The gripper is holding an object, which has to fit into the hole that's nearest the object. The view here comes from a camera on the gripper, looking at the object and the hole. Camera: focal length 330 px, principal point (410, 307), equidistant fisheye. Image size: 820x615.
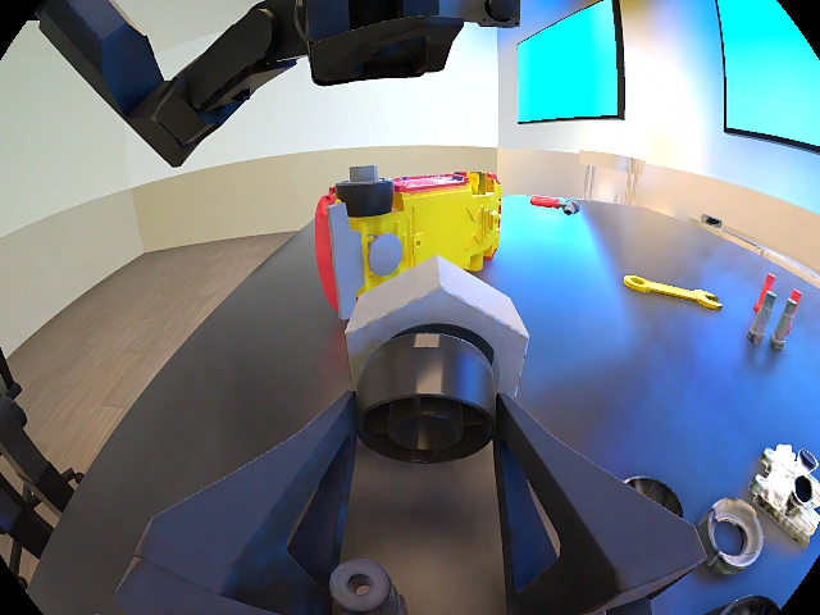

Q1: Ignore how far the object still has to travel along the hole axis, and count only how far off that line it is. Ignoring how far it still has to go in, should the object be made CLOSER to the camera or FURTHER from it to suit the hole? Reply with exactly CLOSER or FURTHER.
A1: FURTHER
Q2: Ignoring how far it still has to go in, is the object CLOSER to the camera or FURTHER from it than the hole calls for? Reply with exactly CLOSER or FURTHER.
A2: CLOSER
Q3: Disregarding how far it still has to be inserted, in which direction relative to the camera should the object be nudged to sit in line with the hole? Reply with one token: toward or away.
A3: away
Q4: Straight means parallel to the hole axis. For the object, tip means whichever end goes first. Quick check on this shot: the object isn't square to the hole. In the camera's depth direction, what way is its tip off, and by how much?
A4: Toward the camera, 11°
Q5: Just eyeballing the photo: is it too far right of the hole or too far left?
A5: It's too far left.
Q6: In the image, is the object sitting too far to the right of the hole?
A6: No
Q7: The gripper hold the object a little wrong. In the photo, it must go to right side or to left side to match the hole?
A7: Right side
